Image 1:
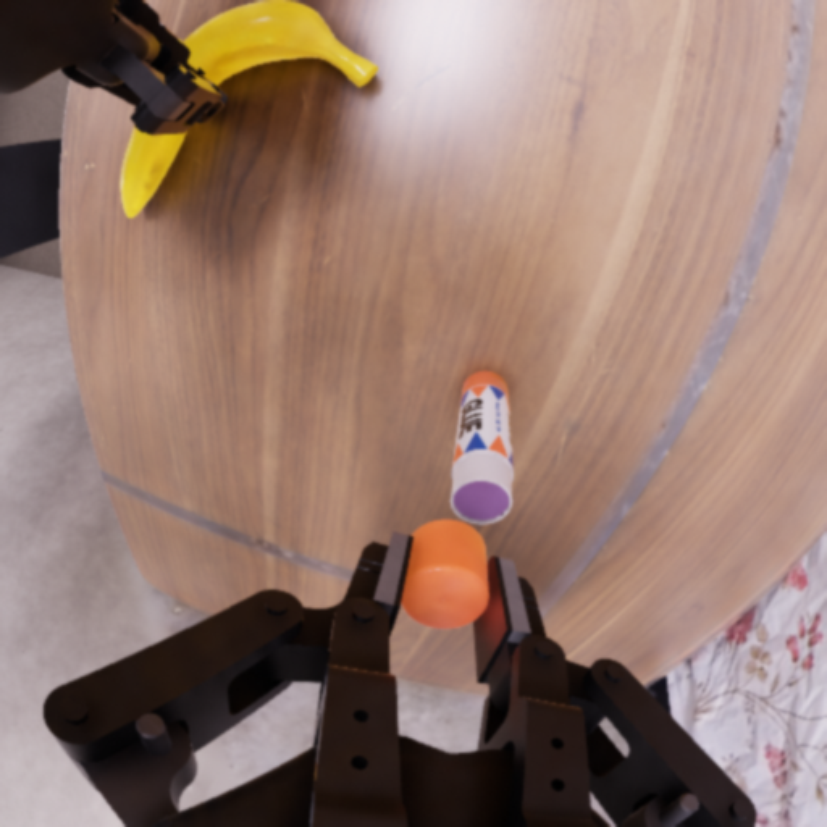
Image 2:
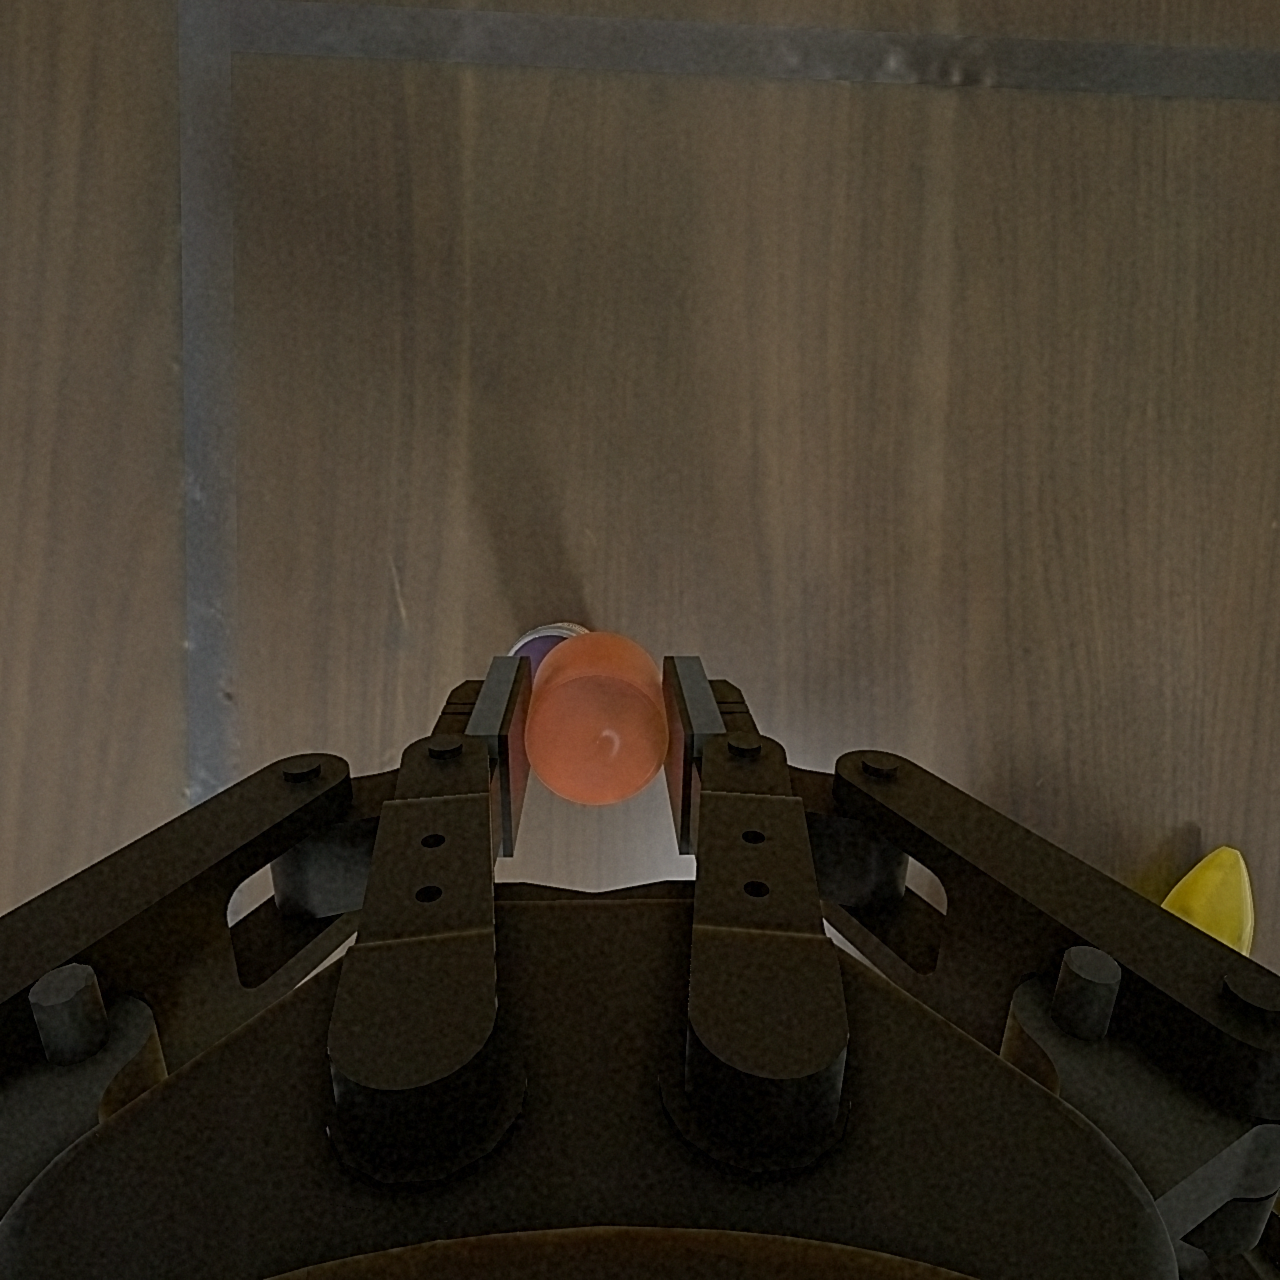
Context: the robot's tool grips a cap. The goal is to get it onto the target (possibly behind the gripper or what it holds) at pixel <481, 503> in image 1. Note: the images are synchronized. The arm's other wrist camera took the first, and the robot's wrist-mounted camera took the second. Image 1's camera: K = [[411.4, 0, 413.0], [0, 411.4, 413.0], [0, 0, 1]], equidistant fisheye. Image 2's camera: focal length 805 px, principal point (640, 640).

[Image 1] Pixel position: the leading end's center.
(446, 552)
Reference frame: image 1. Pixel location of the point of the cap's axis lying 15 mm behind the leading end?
(444, 580)
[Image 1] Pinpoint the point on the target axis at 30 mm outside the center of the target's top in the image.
(477, 561)
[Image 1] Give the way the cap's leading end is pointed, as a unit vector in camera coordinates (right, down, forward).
[0.09, -0.29, 0.95]
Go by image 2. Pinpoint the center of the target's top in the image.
(550, 681)
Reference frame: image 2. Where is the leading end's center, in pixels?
(598, 693)
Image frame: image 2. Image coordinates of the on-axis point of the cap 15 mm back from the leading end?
(597, 721)
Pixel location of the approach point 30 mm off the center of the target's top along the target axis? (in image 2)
(542, 692)
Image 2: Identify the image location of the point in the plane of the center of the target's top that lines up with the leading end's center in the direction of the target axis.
(597, 682)
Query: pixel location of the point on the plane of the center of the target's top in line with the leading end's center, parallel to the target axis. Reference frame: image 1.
(453, 495)
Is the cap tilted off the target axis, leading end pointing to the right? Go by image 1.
no
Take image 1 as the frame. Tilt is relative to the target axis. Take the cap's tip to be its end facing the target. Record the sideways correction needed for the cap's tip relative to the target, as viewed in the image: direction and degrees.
Right, 4°
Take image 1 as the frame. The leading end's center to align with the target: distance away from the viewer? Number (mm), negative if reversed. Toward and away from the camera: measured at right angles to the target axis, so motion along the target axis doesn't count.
3.0
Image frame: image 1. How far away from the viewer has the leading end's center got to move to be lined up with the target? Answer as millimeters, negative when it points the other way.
3.0
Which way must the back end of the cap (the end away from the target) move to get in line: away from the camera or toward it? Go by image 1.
Away from the camera
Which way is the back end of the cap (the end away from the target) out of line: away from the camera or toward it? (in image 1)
Toward it
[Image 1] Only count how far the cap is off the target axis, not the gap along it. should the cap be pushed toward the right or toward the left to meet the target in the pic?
toward the right
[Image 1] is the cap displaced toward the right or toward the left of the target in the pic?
toward the left
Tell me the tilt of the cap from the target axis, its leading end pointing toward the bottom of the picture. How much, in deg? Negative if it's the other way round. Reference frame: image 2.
-15
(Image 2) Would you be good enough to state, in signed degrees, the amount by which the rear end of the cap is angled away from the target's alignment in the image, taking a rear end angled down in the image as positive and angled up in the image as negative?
+15°
